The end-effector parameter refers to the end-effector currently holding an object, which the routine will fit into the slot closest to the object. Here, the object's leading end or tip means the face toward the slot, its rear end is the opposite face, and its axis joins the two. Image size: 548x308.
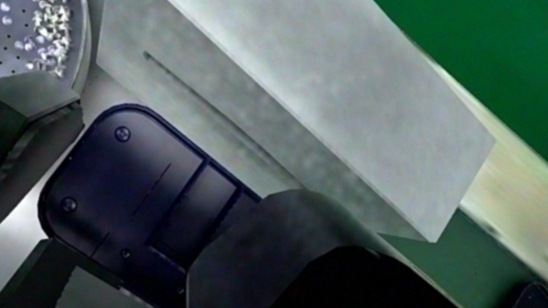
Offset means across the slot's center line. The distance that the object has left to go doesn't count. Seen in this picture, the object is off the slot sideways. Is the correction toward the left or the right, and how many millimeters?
Toward the left, 2.0 mm
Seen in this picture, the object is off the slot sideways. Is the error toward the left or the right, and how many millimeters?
Toward the right, 2.0 mm
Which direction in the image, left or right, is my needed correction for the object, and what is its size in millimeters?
Left, 2.0 mm
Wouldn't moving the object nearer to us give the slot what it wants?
No
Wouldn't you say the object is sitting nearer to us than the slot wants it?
Yes
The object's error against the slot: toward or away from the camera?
Toward
